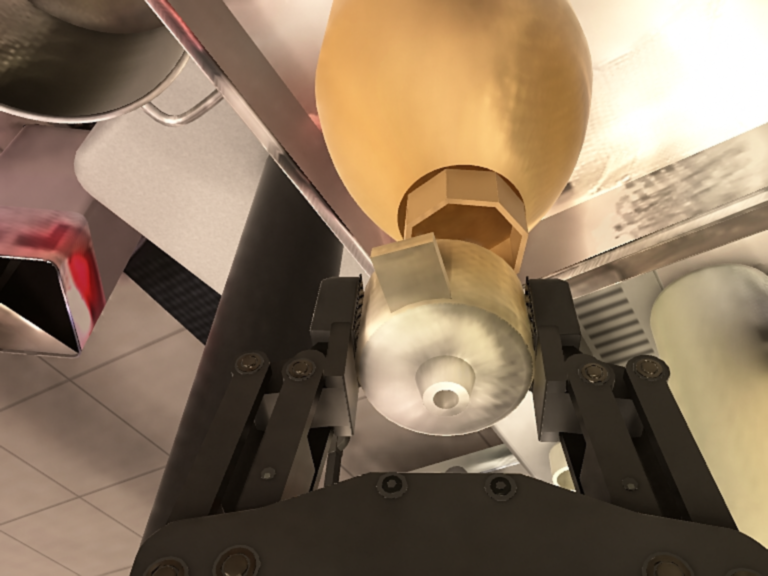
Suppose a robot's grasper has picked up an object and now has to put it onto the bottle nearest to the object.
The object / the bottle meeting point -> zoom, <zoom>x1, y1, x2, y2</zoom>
<zoom>250, 100, 650, 500</zoom>
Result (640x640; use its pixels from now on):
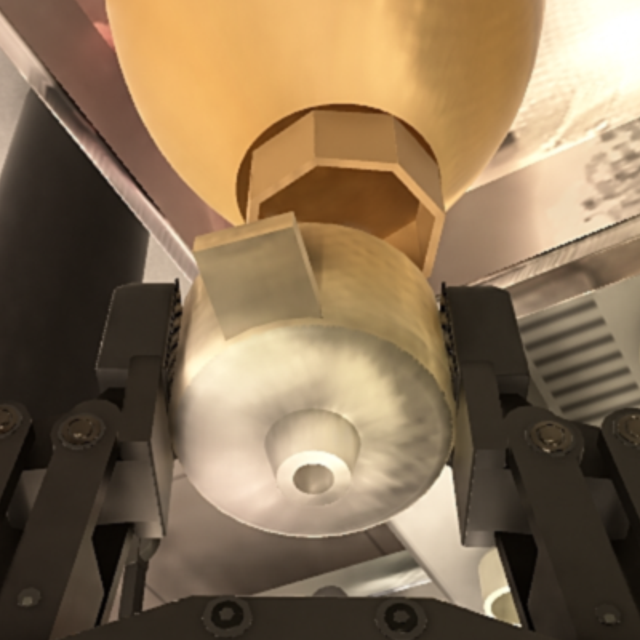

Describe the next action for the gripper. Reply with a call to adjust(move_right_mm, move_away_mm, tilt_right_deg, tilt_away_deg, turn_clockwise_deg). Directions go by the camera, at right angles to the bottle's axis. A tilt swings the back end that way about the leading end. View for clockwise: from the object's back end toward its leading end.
adjust(5.4, -1.9, -1, 8, 0)

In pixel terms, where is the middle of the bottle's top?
x=342, y=238

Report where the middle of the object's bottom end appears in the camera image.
x=308, y=330

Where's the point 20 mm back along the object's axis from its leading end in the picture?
x=312, y=422

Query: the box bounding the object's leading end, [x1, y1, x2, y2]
[180, 218, 440, 428]

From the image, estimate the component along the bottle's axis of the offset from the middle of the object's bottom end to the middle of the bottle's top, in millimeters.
18

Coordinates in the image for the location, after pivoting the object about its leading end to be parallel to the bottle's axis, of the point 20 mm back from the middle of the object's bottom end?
x=310, y=437

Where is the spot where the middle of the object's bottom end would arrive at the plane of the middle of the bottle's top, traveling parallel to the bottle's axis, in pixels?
x=307, y=249

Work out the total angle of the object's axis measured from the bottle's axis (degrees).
7.6
